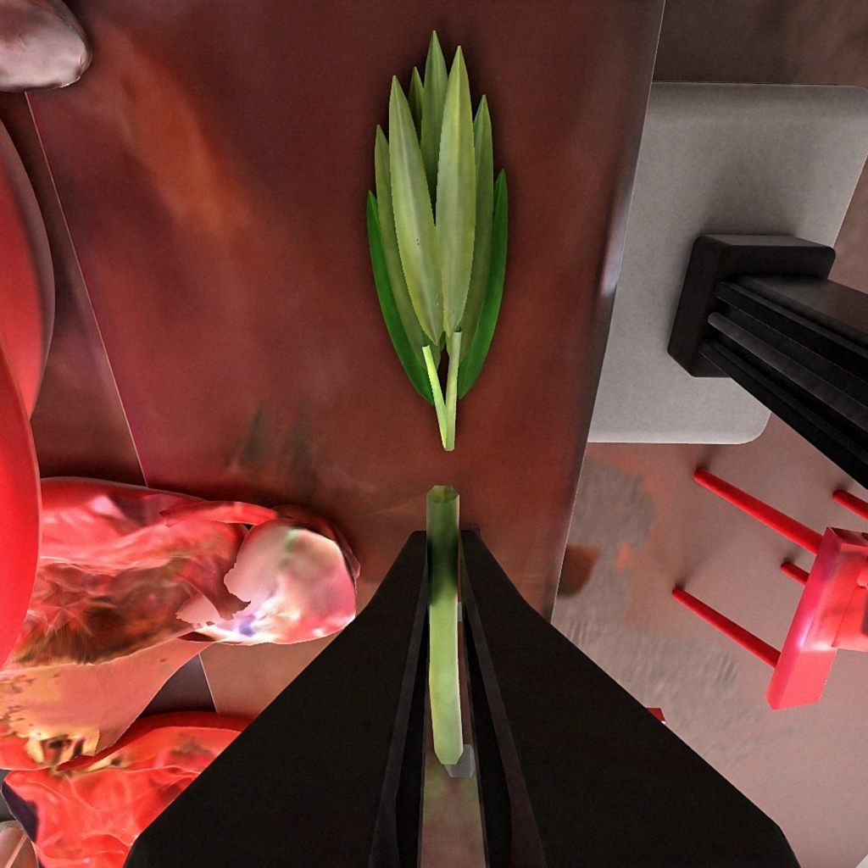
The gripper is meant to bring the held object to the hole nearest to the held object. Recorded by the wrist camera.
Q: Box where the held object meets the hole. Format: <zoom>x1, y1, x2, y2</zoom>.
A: <zoom>400, 680, 530, 810</zoom>
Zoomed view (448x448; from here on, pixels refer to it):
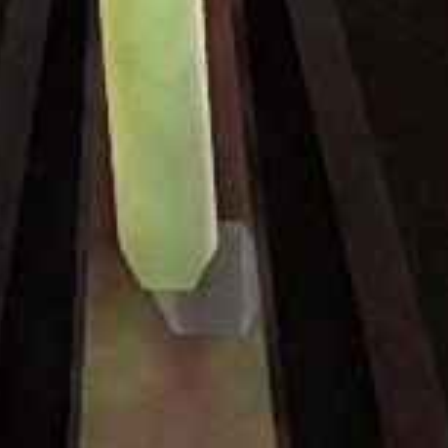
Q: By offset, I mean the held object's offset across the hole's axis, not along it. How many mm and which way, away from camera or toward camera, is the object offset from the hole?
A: 1.6 mm toward the camera.
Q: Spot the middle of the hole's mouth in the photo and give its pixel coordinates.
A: (209, 276)
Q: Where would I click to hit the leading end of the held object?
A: (168, 245)
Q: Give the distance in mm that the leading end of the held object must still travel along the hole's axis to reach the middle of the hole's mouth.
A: 7.6 mm
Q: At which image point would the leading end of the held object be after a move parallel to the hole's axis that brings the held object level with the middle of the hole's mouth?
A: (170, 297)
